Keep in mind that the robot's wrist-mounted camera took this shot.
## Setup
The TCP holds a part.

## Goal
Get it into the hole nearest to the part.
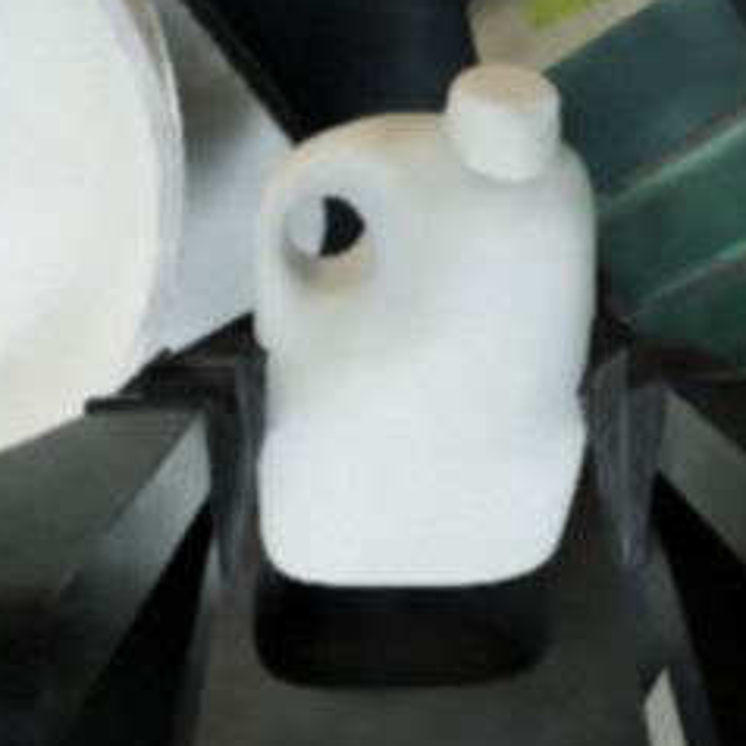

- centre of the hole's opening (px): [403, 607]
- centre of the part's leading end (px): [409, 513]
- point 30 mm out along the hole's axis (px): [412, 465]
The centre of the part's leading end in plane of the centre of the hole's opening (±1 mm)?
no
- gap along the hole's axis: 19 mm
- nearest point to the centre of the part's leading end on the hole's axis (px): [408, 522]
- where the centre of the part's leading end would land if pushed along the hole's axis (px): [404, 598]
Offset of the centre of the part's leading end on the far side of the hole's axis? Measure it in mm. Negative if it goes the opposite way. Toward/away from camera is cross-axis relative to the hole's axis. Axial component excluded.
2
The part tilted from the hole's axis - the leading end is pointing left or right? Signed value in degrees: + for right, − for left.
-1.1
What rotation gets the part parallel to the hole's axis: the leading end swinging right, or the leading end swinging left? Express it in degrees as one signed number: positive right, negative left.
1.1
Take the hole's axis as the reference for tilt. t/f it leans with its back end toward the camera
true
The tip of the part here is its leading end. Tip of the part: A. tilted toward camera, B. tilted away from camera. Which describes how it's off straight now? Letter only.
B
